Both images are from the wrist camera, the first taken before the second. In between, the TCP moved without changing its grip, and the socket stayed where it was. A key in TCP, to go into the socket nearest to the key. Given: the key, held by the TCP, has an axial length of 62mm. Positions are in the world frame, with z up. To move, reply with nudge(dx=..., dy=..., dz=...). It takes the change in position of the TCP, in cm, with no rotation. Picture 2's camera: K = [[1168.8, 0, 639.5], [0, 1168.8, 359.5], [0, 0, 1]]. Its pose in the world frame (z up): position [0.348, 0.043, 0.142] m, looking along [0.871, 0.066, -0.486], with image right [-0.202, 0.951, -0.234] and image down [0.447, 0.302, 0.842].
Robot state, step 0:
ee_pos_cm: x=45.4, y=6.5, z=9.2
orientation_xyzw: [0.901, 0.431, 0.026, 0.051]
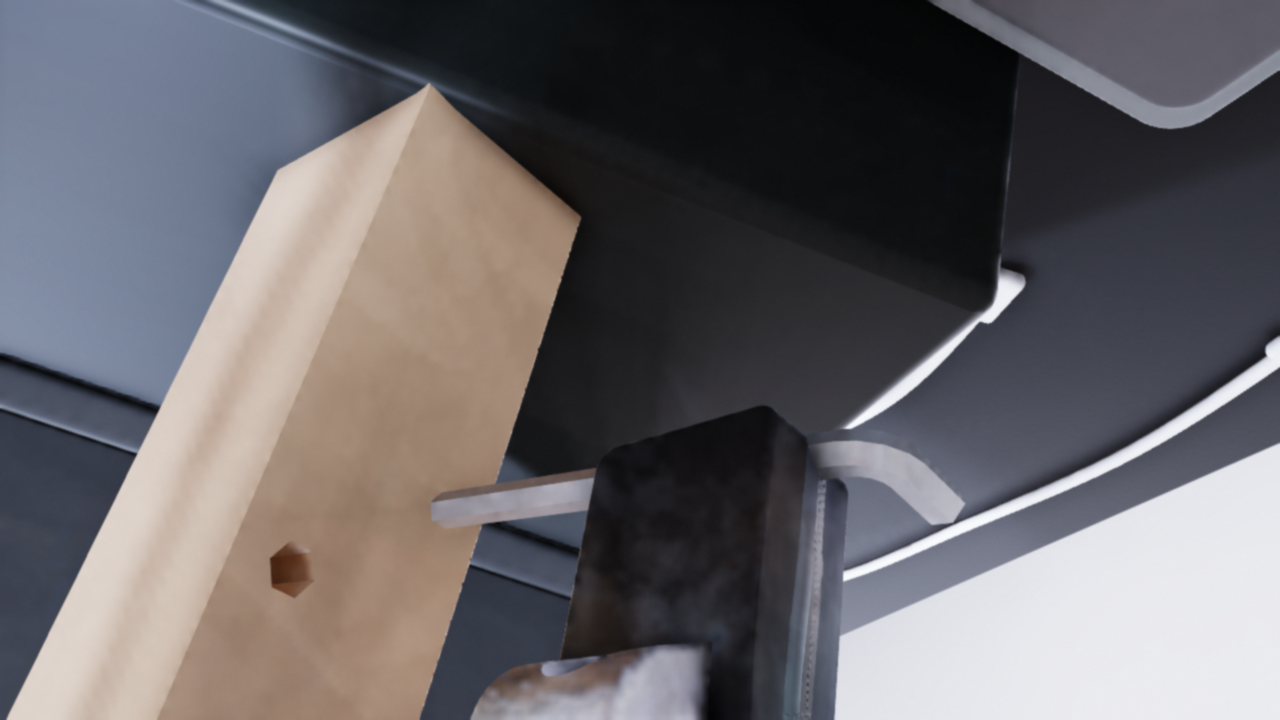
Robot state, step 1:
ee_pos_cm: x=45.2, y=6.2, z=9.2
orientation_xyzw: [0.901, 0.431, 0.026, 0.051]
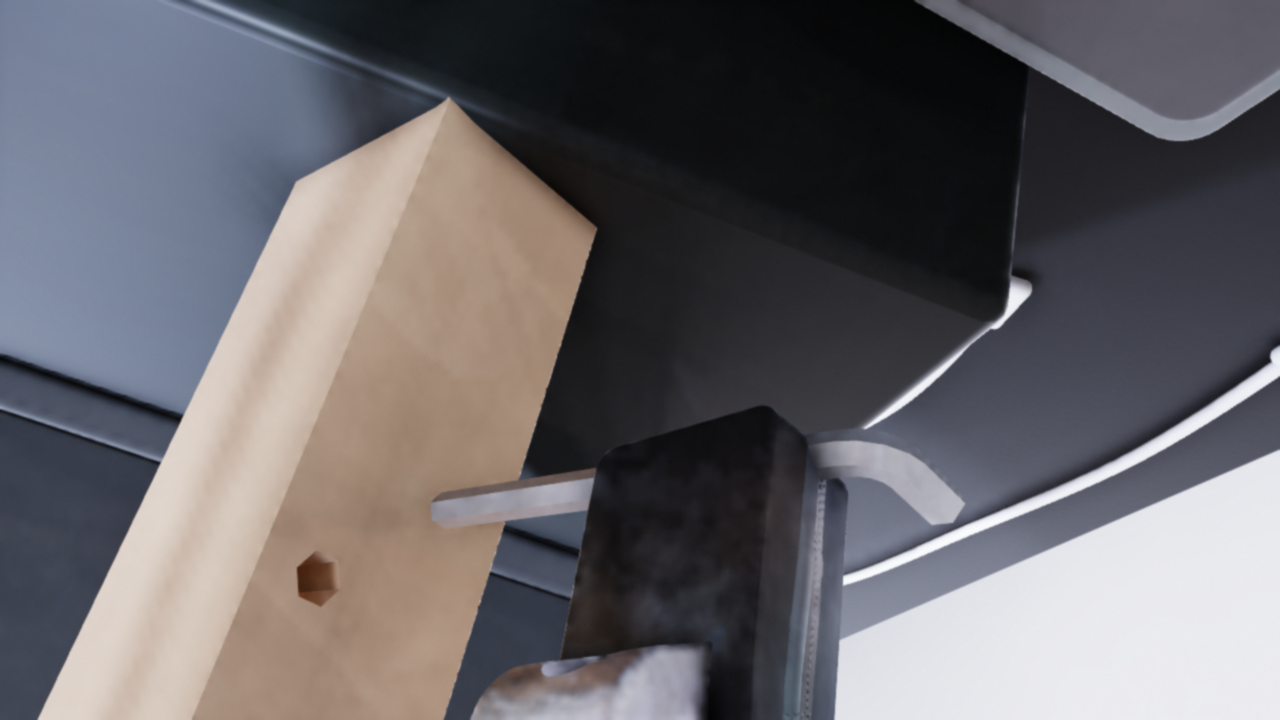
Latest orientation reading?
[0.901, 0.431, 0.026, 0.051]

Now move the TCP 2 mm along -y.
nudge(dx=0.0, dy=-0.2, dz=0.0)

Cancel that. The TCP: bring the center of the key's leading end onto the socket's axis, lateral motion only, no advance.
nudge(dx=0.3, dy=0.4, dz=0.5)
